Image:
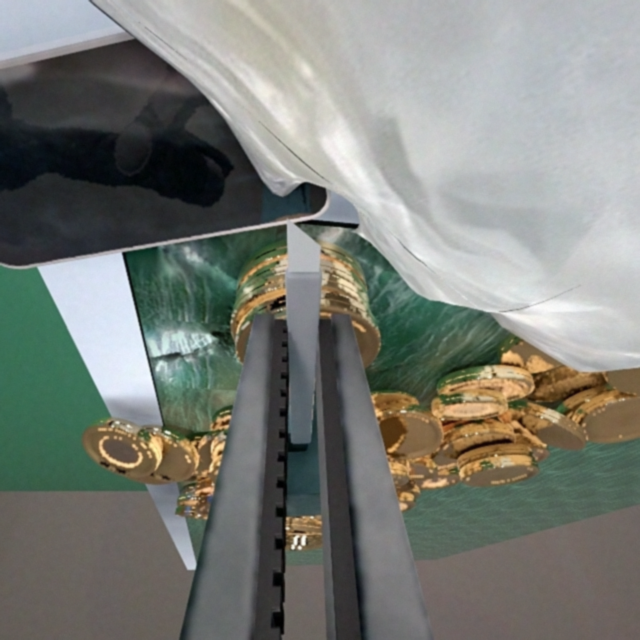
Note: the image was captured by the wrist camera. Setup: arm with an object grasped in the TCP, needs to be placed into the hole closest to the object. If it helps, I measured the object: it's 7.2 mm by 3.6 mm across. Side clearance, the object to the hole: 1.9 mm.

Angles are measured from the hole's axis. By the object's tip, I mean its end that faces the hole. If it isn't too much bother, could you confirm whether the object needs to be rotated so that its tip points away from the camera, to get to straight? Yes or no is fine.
Yes

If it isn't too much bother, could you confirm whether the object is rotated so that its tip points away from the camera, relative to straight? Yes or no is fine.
No

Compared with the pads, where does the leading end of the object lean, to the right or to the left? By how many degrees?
0 degrees

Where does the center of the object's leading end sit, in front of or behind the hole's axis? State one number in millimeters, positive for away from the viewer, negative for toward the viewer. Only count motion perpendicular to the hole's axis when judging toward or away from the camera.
-2.0

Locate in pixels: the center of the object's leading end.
(300, 439)

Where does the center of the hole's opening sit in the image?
(293, 442)

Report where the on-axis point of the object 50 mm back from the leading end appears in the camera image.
(302, 364)

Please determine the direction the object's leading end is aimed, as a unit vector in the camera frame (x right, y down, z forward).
[-0.05, 0.64, 0.77]

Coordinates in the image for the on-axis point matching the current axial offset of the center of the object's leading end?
(293, 434)

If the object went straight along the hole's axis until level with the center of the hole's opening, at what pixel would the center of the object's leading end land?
(300, 447)

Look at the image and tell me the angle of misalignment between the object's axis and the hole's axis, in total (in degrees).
2 degrees
